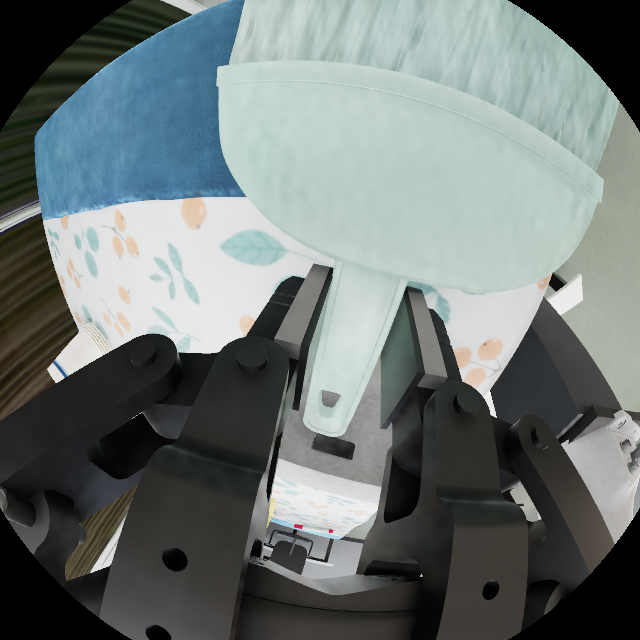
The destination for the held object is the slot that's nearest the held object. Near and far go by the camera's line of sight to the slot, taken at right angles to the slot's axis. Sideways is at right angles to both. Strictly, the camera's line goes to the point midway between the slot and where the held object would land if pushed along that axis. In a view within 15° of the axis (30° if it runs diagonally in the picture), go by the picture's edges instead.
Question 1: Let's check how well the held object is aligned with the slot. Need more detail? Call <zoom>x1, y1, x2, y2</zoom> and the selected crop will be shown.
<zoom>230, 320, 420, 510</zoom>
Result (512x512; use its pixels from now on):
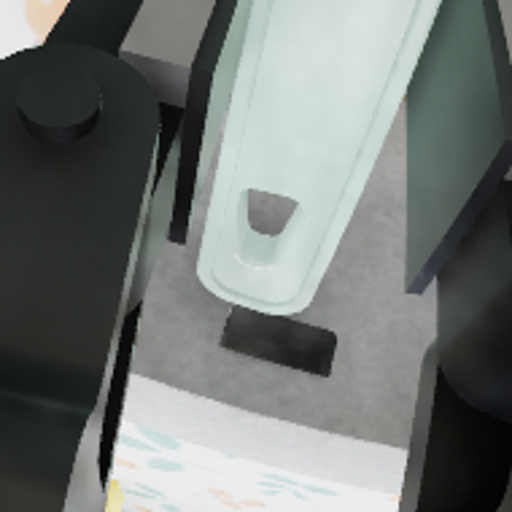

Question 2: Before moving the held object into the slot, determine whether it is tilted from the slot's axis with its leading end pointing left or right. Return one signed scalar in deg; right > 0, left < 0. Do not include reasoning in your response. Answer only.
0

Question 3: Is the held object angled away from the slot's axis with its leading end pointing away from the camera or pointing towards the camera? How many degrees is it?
Towards, 4°

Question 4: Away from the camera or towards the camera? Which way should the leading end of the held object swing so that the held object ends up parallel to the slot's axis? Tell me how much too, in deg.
Away, 4°

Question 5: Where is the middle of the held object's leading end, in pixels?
(250, 290)

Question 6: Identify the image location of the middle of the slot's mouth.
(280, 340)

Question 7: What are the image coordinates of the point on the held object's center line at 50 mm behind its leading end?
(336, 57)

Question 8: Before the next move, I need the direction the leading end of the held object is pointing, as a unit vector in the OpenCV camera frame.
[-0.20, 0.82, 0.53]

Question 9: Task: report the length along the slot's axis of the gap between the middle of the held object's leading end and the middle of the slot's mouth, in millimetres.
15.1 mm

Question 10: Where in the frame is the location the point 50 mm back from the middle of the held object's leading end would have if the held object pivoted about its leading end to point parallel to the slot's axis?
(328, 73)

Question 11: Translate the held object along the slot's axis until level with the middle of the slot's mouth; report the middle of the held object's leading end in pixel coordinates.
(236, 328)
